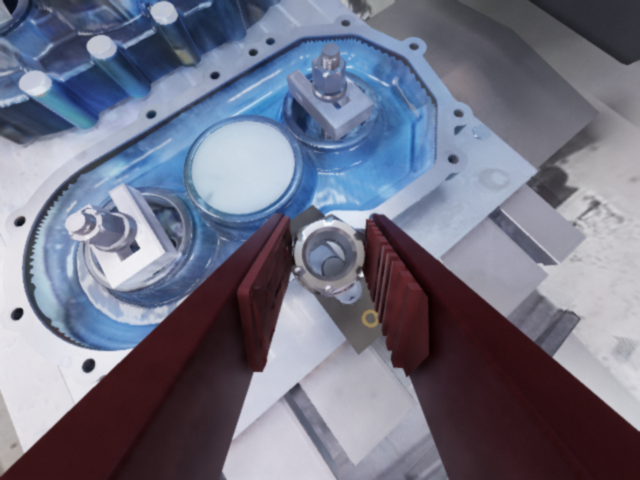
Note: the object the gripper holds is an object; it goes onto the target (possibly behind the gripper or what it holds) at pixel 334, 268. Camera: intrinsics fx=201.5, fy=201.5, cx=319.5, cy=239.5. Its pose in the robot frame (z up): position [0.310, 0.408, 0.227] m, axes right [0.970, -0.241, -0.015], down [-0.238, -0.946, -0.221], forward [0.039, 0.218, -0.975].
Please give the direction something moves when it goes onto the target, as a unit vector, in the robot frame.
[0.00, 0.00, -1.00]
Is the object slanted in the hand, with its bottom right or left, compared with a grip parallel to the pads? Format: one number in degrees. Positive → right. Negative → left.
0
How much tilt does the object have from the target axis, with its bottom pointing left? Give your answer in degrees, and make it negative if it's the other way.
0
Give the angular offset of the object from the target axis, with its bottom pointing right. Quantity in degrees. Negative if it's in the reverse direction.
0
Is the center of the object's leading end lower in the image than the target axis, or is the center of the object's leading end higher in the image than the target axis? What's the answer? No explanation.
Higher
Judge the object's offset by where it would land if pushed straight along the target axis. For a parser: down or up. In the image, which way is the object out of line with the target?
up
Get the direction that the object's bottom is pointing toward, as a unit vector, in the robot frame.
[0.01, 0.06, -1.00]
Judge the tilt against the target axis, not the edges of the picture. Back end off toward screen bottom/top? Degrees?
Toward screen bottom, 4°
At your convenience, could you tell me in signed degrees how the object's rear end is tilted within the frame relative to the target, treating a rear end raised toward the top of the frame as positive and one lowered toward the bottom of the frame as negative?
-4°
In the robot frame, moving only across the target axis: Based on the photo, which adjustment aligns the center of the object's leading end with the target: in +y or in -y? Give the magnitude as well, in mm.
-y, 3.1 mm
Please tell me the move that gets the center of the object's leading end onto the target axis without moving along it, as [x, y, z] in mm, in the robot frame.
[3.9, -3.1, 0.0]
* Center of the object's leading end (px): (327, 258)
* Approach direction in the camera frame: [0.01, 0.22, 0.98]
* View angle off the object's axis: 4°
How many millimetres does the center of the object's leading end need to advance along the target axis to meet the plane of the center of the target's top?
Hard to tell when looking along the axis: about 23 to 36 mm. A look from the side would settle it.
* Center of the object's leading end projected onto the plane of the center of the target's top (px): (326, 264)
